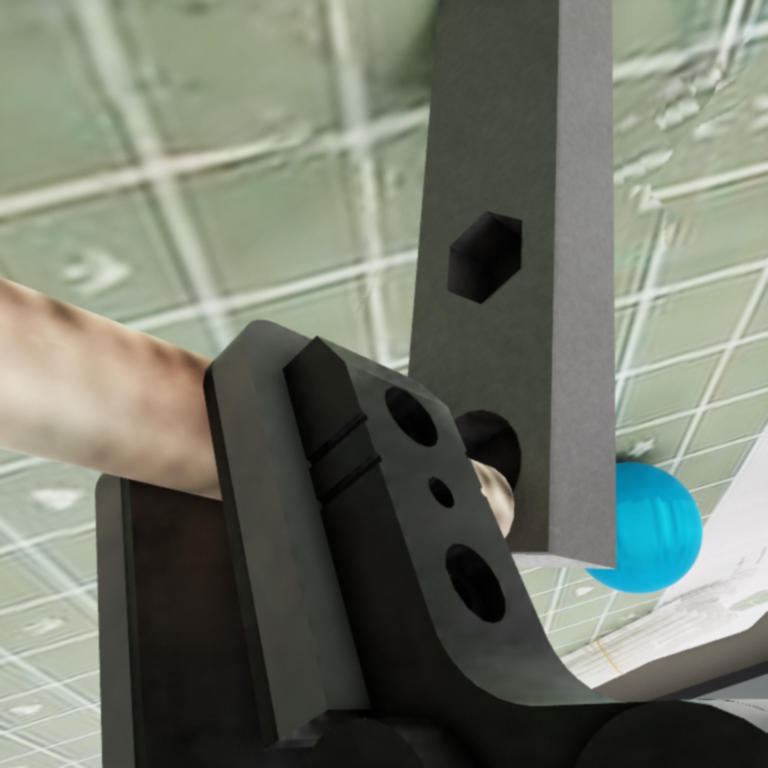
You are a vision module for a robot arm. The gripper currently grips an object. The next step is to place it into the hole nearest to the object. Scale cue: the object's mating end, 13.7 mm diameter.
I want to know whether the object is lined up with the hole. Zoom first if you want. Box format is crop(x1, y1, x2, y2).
crop(340, 360, 710, 730)
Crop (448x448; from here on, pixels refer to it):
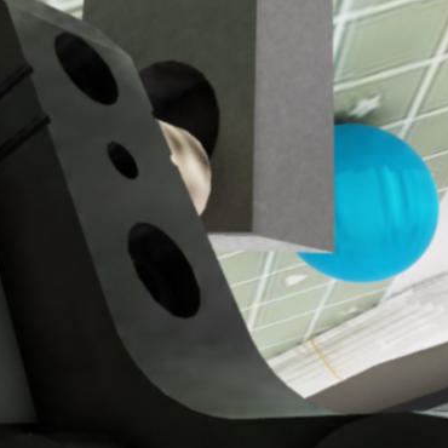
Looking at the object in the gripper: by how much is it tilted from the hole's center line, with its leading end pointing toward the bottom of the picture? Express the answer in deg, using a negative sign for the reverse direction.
2
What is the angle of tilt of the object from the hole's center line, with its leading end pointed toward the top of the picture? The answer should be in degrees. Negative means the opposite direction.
-2
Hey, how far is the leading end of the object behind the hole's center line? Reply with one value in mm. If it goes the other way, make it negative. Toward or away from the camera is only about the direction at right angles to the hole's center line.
-8.3
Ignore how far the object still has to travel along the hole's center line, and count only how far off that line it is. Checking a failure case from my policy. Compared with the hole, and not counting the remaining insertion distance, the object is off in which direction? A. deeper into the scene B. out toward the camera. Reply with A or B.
B
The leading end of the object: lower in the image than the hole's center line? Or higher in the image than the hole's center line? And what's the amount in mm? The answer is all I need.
Lower, 6.6 mm
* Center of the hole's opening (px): x=160, y=127
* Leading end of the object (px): x=166, y=184
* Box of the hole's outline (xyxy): [107, 60, 219, 197]
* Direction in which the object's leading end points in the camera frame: [0.68, 0.30, 0.67]
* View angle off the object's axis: 38 degrees
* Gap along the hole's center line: 6.1 mm
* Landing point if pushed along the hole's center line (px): x=195, y=191
